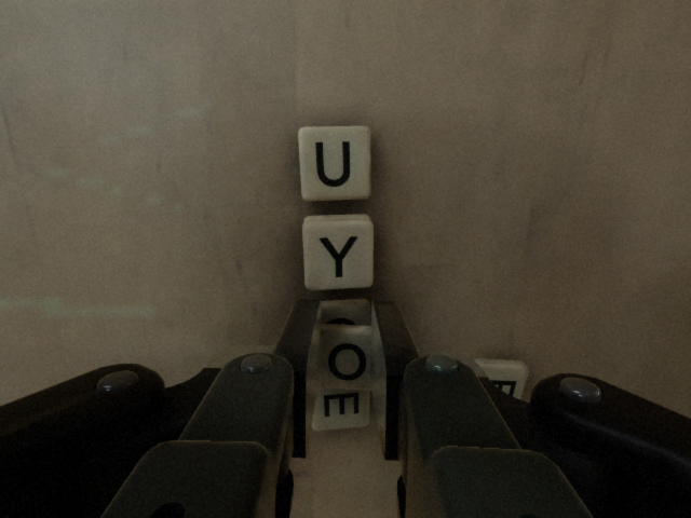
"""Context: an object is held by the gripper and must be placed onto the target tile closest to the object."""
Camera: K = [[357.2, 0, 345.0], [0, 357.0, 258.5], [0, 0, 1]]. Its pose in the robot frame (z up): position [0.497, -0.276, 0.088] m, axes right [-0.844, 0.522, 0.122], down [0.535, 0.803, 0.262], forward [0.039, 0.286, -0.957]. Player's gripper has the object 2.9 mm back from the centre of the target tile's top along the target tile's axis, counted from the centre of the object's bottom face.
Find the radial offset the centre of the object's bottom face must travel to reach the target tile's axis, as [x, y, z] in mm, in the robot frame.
[-1.1, -5.1, 0.0]
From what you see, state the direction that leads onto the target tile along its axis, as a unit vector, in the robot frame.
[0.00, 0.00, -1.00]
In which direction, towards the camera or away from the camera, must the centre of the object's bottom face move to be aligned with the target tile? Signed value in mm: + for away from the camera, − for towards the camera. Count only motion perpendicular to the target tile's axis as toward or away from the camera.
-5.2
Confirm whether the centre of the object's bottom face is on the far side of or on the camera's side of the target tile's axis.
far side
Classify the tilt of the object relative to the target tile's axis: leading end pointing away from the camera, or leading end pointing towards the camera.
away
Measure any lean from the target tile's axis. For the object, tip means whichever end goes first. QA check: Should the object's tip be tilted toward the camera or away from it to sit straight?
The tip should be tilted 3° toward the camera.
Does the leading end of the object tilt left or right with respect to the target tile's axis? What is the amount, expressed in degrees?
9 degrees right
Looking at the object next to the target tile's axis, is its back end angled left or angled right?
left
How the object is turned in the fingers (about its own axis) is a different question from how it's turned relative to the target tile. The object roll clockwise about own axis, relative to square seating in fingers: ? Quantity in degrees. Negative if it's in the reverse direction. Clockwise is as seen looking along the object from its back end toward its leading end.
0
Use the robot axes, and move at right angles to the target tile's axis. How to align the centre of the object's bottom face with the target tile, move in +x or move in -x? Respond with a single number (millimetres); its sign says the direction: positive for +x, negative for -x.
-1.1
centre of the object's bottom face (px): [346, 353]
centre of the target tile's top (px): [339, 334]
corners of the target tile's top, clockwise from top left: [306, 307], [371, 302], [371, 360], [309, 365]
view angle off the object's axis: 29 degrees
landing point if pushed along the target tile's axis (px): [345, 348]
